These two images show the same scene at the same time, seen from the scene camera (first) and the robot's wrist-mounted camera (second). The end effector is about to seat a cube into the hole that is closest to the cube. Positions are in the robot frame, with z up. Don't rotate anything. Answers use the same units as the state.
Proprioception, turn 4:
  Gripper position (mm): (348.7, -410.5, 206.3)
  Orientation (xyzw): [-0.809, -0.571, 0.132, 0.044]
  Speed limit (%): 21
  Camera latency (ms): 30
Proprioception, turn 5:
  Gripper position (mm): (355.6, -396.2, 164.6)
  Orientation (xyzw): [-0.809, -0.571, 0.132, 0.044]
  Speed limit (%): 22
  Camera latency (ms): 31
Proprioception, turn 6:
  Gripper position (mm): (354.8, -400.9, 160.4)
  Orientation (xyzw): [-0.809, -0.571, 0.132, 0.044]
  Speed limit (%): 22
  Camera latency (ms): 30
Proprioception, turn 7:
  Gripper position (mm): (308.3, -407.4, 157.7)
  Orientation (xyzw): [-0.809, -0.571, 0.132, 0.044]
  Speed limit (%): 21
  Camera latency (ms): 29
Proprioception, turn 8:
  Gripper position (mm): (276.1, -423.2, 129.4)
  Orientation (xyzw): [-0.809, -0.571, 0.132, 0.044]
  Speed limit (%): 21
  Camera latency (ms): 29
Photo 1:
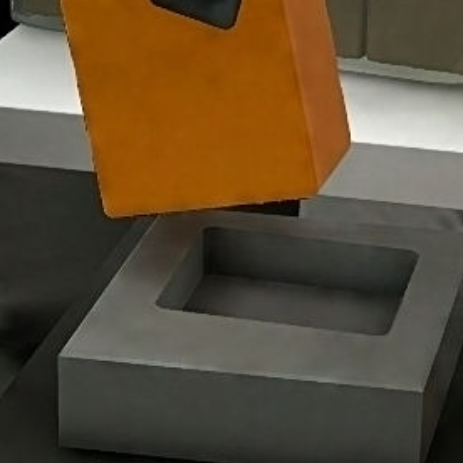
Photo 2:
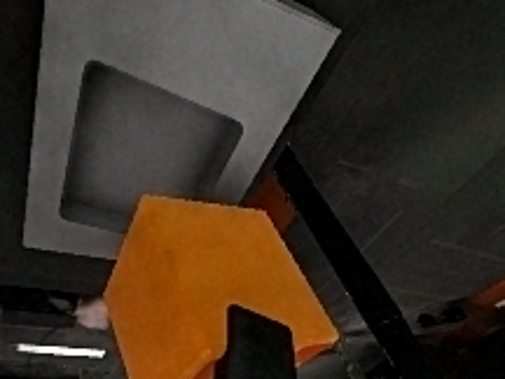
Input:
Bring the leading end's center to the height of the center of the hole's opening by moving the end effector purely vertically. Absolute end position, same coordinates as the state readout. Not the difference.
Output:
(276.1, -423.2, 114.3)
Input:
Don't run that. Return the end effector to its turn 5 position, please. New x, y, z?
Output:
(355.6, -396.2, 164.6)
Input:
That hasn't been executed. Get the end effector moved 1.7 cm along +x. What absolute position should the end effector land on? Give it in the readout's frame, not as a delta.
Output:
(293.1, -423.2, 129.4)
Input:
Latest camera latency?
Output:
29 ms
